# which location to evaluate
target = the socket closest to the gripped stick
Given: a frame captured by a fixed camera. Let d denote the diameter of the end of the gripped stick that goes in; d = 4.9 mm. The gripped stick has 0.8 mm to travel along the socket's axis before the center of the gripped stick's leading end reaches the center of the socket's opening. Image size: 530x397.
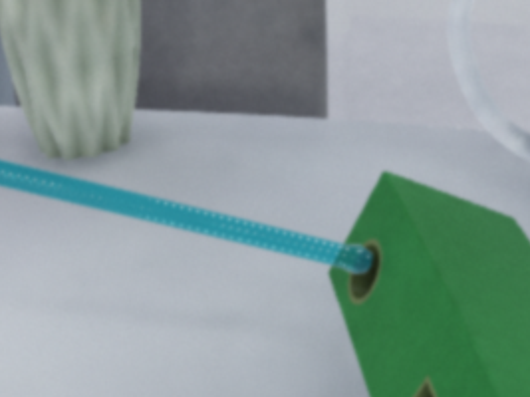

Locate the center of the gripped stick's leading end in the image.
[370, 262]
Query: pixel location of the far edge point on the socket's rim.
[353, 268]
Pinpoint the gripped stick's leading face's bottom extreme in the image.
[367, 274]
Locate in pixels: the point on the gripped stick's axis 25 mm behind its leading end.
[232, 228]
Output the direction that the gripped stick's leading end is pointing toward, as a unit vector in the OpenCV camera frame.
[0.92, 0.22, 0.31]
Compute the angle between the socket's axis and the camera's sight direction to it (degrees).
65
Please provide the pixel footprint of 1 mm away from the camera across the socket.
2.5
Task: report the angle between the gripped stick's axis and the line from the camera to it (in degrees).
66
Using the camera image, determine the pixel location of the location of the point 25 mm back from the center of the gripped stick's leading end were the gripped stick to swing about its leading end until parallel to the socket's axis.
[235, 221]
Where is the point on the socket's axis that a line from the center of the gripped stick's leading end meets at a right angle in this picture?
[360, 270]
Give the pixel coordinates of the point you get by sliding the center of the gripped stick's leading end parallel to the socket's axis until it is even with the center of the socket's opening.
[374, 263]
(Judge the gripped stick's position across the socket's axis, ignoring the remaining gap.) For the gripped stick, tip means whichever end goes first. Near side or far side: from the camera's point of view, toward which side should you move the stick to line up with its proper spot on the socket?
Far side
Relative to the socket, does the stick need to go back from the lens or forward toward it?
Back from the lens, 2.7 mm.
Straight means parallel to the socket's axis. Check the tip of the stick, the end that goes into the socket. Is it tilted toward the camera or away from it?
Toward the camera
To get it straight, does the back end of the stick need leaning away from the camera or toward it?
Toward the camera
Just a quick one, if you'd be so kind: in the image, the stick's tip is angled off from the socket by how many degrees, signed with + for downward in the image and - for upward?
-3°
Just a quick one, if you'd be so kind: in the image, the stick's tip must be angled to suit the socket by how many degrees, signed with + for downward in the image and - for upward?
+3°
